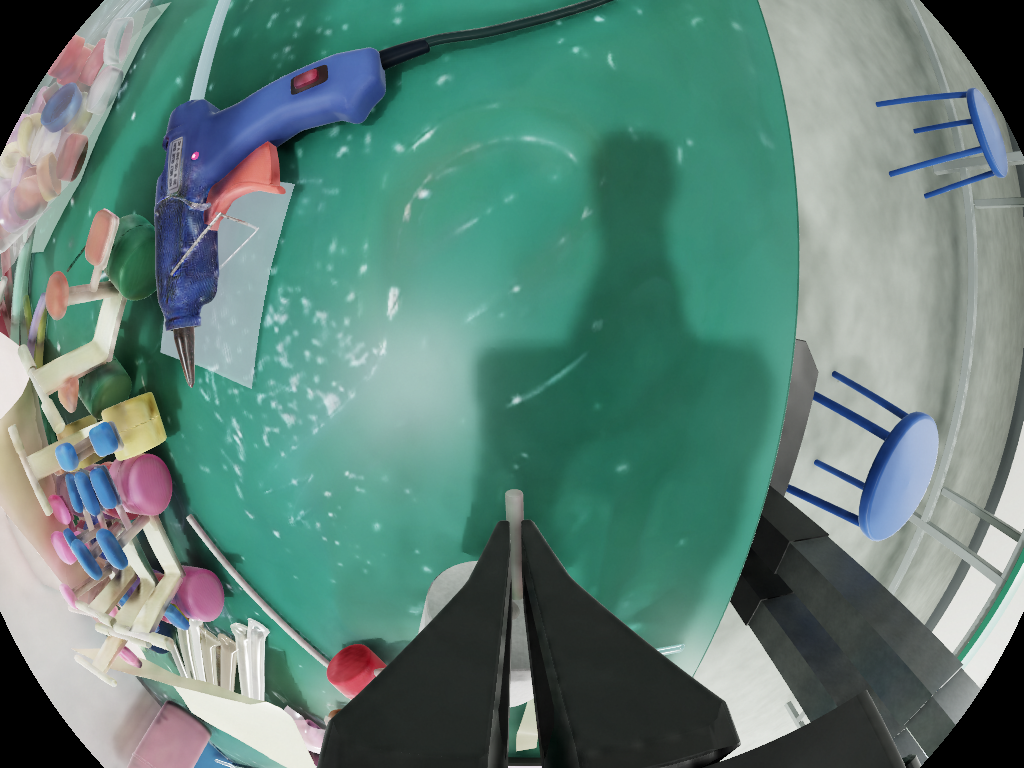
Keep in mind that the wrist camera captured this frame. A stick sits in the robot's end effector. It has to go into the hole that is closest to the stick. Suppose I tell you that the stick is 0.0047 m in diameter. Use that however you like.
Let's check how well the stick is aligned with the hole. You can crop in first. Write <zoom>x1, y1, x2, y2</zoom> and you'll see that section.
<zoom>450, 470, 620, 640</zoom>
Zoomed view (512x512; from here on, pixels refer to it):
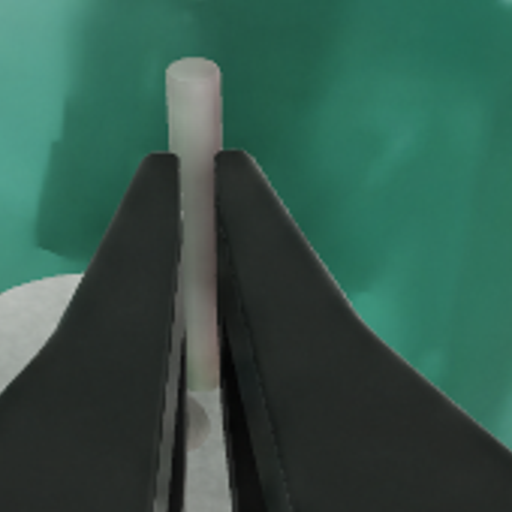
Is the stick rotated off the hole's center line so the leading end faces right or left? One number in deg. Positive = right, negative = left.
16.5
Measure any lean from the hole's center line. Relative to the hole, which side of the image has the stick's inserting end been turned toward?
Right
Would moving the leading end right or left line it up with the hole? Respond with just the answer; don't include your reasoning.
left
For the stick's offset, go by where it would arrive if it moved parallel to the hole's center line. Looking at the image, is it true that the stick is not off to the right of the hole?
No
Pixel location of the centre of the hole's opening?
x=161, y=417
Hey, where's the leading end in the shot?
x=202, y=379
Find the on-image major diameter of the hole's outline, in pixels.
100 px
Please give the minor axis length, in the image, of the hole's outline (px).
67 px
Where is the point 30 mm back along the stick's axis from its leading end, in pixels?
x=195, y=141
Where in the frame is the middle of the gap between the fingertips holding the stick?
x=197, y=197
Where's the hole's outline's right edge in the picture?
x=209, y=434
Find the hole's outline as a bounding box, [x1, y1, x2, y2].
[113, 383, 209, 453]
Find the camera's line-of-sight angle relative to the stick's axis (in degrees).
46.1°
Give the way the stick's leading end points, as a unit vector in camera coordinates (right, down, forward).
[0.03, 0.98, 0.22]
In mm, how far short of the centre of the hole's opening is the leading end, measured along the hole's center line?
8.7 mm
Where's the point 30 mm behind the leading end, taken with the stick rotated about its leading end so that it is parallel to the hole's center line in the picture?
x=292, y=150
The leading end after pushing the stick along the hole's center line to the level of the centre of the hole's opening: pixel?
x=179, y=432
